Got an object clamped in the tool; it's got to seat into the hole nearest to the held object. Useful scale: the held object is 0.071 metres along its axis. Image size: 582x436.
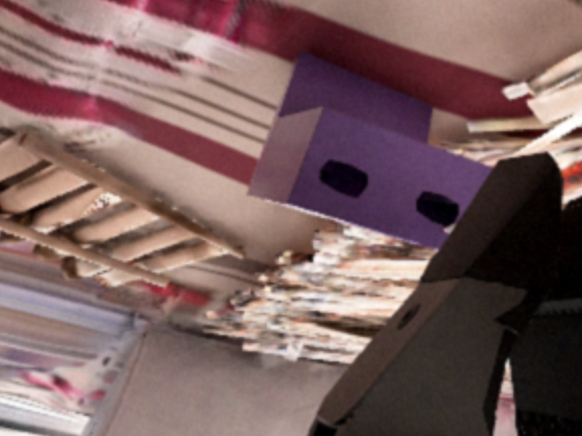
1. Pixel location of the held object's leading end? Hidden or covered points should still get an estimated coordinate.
(456, 233)
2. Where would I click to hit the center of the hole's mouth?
(437, 208)
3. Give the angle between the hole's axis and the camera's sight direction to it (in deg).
24 degrees
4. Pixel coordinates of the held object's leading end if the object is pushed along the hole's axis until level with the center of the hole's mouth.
(455, 233)
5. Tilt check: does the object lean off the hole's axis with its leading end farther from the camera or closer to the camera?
Farther
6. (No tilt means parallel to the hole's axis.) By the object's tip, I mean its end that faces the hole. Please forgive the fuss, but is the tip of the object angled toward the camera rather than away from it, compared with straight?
No
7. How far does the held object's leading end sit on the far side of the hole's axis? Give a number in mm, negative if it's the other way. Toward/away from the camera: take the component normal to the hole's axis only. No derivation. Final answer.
6
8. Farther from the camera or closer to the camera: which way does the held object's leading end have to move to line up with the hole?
Closer
